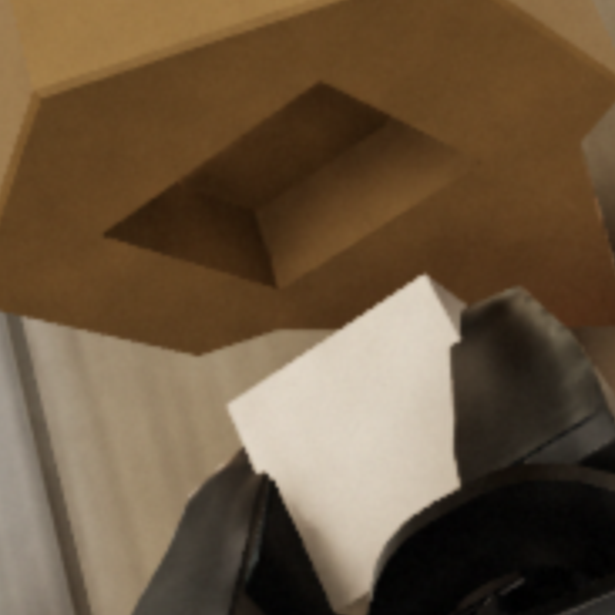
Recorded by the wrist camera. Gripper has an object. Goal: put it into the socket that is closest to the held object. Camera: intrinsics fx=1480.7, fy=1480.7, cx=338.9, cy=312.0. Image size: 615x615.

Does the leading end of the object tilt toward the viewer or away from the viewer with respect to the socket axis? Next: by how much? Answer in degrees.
away, 4°
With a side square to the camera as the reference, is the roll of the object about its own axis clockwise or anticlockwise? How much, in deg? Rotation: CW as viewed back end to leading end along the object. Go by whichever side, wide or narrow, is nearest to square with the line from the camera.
anticlockwise, 15°
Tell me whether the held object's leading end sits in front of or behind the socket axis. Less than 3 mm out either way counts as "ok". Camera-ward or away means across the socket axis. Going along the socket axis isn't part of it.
behind
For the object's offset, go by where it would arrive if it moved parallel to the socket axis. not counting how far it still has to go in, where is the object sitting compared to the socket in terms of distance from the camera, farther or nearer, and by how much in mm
farther, 23.1 mm
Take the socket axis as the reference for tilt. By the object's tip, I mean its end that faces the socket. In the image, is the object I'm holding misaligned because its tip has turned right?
No
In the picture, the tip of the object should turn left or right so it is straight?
right
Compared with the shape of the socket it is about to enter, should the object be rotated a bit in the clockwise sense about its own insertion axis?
No
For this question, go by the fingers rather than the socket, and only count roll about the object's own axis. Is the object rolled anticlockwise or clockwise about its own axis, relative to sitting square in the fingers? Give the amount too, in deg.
0°
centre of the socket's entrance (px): (297, 197)
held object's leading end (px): (374, 369)
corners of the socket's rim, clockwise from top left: (100, 235), (320, 80), (483, 161), (280, 289)
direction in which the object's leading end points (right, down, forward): [-0.40, -0.80, 0.45]
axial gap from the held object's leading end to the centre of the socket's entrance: 13.6 mm
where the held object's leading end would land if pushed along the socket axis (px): (342, 274)
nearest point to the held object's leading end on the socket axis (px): (331, 302)
